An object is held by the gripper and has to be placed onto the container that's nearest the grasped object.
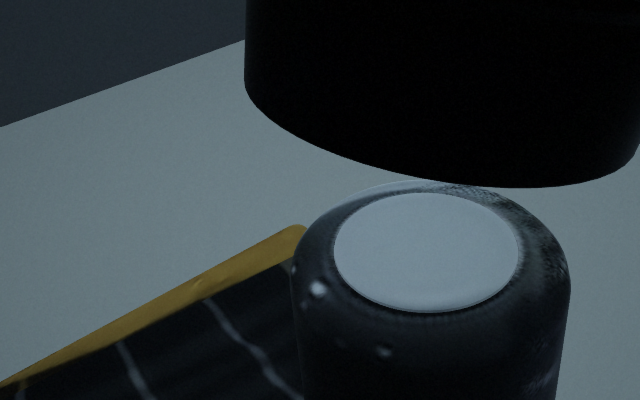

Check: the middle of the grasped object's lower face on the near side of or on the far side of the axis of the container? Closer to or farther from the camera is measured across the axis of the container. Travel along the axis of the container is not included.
Near side
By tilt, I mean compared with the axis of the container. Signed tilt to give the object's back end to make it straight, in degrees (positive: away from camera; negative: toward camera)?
-5°
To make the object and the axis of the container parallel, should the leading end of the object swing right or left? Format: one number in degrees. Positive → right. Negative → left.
+12
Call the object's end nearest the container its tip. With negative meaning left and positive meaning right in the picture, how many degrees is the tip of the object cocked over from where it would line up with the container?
-12°
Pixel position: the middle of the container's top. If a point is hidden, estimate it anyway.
(421, 244)
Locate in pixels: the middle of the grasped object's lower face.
(432, 94)
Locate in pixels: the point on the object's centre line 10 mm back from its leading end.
(446, 31)
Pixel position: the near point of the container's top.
(421, 336)
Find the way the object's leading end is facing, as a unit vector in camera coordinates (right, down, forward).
[-0.10, 0.85, 0.52]
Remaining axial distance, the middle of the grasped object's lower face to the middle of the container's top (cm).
6.16 cm
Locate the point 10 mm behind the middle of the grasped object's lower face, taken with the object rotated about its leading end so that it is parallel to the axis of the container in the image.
(432, 32)
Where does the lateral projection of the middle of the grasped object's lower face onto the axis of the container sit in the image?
(417, 24)
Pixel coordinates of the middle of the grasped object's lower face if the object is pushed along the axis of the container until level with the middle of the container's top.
(432, 347)
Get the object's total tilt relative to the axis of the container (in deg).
13
